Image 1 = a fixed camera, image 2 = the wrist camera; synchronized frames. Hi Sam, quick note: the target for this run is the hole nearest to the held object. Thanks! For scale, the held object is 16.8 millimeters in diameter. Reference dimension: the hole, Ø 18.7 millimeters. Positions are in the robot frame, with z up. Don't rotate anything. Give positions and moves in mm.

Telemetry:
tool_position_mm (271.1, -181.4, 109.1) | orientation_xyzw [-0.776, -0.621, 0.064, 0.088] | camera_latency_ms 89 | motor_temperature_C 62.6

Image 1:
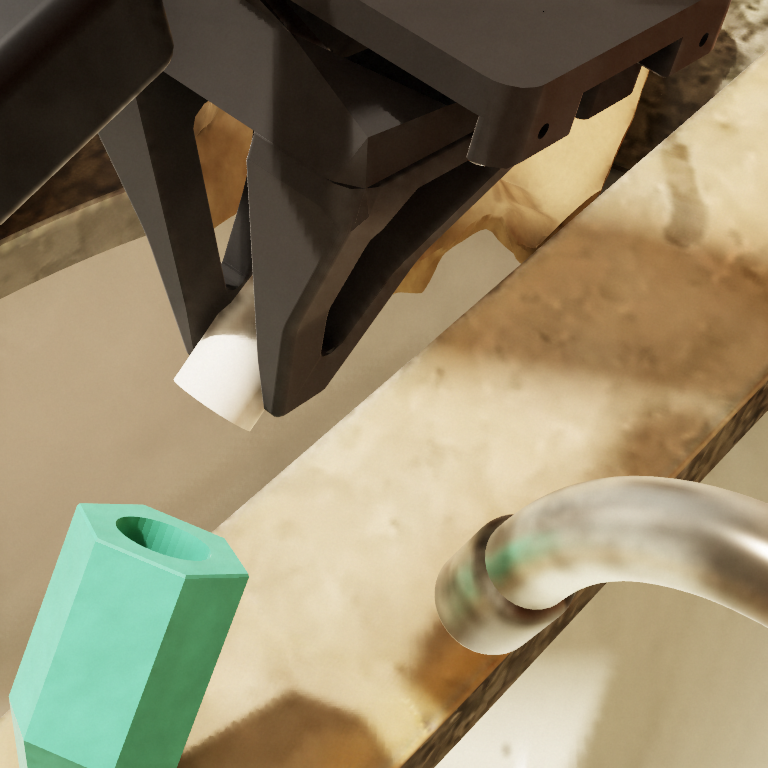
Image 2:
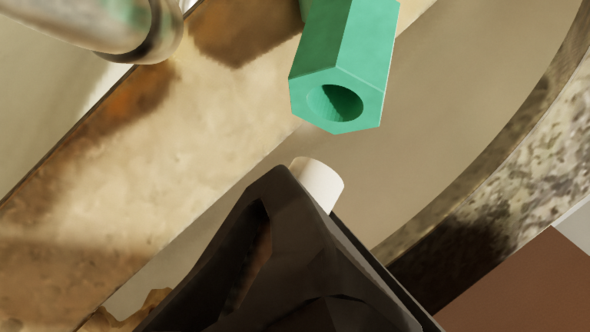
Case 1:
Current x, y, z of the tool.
(271.1, -181.4, 109.1)
